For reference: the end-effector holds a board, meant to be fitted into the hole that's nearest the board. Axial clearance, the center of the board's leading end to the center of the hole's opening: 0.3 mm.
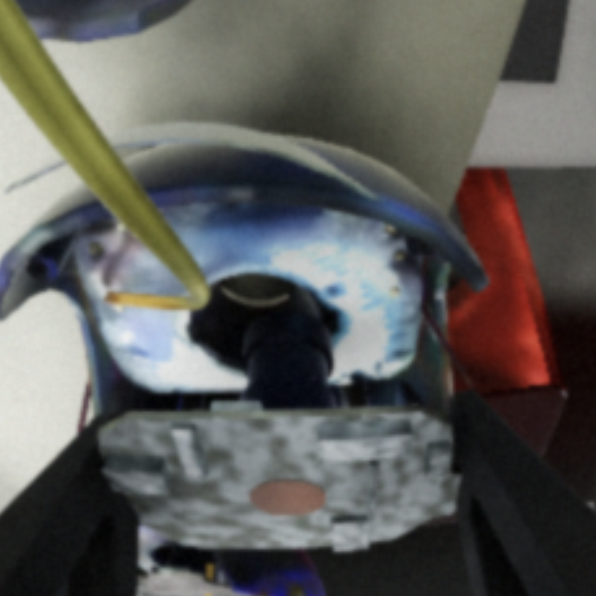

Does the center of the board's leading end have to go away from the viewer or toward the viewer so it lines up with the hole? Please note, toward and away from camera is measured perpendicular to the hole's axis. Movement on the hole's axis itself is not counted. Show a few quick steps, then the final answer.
Leading end at (288, 341), hole at (255, 324)
Gap along the axis ≈ 0.3 mm
Pushed straight in, it lands at (288, 340)
Its miss has a component of 14.7 px away from the viewer
Scale that way ≈ 3.86 px/mm
Offset = 14.7 / 3.86 = 3.8 mm
So: Toward
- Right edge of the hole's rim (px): (322, 326)
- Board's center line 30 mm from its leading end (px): (287, 479)
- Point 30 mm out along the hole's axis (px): (250, 464)
